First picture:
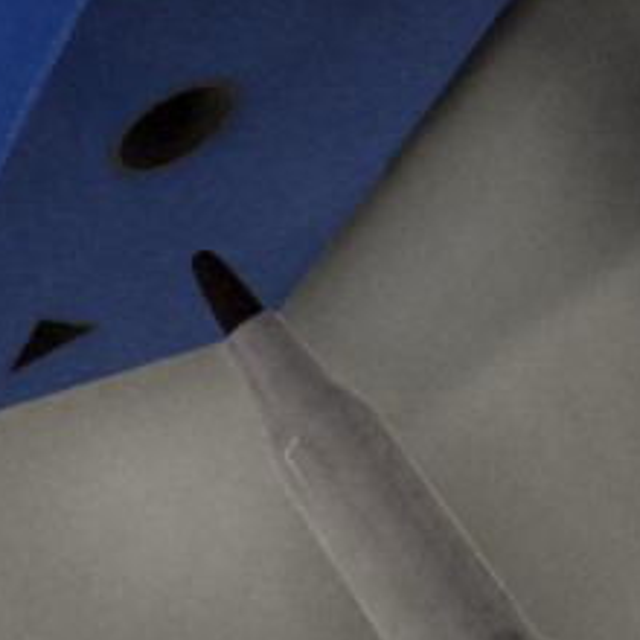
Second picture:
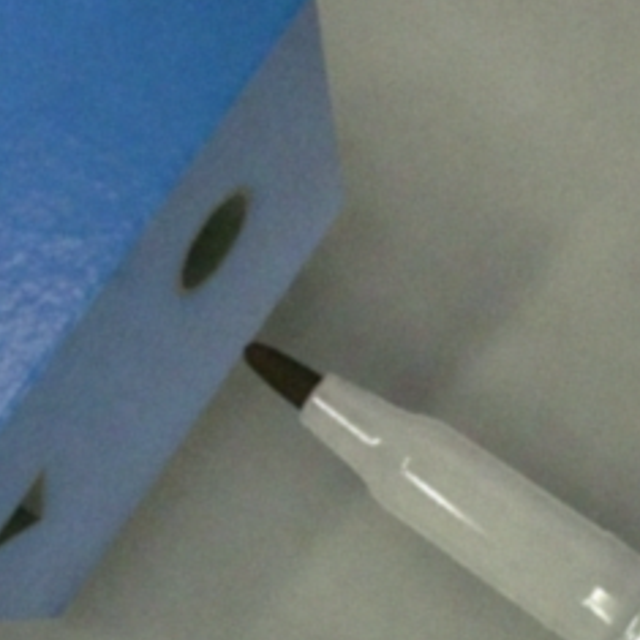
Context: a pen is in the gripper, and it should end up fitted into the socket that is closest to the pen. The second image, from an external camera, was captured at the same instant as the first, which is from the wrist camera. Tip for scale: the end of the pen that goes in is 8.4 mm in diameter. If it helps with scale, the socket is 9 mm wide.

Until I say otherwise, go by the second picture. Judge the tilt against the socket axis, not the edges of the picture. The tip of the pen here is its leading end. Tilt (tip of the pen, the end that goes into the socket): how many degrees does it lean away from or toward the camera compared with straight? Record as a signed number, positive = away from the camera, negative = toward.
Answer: -3°

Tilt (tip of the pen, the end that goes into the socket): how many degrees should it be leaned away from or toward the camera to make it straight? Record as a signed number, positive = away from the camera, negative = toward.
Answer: 3°

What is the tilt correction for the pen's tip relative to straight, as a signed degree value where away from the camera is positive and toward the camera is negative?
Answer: +3°

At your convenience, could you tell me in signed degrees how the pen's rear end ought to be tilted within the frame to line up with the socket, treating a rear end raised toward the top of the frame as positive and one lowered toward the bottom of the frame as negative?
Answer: +2°

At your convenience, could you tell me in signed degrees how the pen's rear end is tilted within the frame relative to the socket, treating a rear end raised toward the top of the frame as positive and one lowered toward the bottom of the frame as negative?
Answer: -2°

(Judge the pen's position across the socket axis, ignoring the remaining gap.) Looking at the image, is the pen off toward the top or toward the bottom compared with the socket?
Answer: It's off toward the bottom of the image.

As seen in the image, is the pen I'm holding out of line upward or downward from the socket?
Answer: downward

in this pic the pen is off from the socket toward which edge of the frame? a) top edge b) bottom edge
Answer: b
